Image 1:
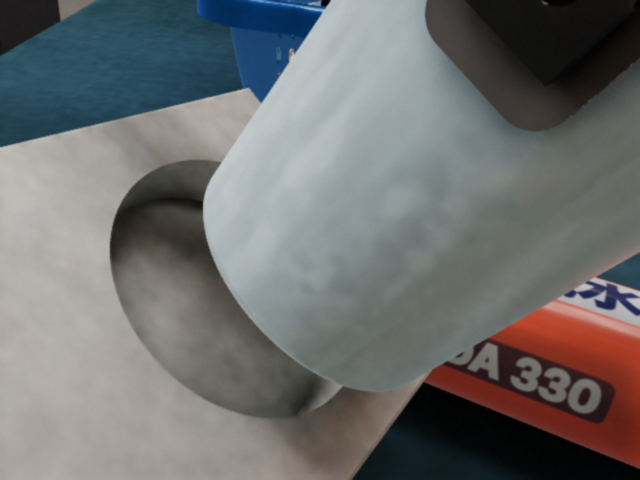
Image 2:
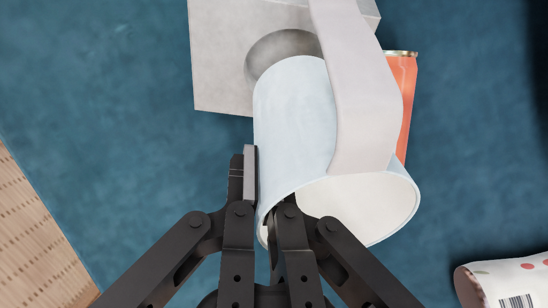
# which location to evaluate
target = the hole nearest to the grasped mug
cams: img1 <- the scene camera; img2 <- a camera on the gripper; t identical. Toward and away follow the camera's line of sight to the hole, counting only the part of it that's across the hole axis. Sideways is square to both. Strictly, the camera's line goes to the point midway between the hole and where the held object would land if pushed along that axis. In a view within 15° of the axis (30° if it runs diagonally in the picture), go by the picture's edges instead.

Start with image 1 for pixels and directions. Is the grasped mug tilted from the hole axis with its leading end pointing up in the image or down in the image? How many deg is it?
Down, 3°
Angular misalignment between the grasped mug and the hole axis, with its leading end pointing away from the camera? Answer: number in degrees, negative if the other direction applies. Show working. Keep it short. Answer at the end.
If it were straight, the grasped mug would be seen about 49° from end-on
It's seen about 59° from end-on
Its back end leans 59 - 49 = 10° away from the camera, so its leading end points towards the camera
=> -10
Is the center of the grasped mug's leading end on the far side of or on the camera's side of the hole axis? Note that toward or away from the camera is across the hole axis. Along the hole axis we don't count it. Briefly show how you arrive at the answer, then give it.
Image 1: leading end at (317, 271), hole at (250, 276)
Image 2: leading end at (296, 94), hole at (290, 72)
Let g be the gap along the axis, d the offset away from image 1's camera, and s the offset downward in image 1
s ≈ 8.8 mm
In image 1 it looks 12.0 mm out along the axis: 0.7 g + 0.71 d - 0.03 s = 12.0
In image 2 it looks 4.5 mm across the axis (right is positive): 0.99 d - 0.12 s = 4.5
Solving: g = 11.8 mm, d = 5.6 mm
=> Far side
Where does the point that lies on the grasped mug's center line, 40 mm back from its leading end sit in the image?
(446, 151)
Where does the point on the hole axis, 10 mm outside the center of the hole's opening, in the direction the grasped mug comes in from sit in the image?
(274, 255)
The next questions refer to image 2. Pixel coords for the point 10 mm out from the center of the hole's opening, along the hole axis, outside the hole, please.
(290, 81)
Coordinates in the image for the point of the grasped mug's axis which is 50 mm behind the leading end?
(312, 144)
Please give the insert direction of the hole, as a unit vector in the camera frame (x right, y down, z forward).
[0.03, -0.77, 0.64]
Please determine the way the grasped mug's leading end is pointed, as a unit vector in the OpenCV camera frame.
[-0.15, -0.73, 0.67]
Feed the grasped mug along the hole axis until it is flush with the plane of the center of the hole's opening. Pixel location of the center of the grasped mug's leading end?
(296, 83)
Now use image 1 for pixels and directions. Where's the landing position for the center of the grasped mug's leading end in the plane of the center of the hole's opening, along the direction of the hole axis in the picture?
(287, 294)
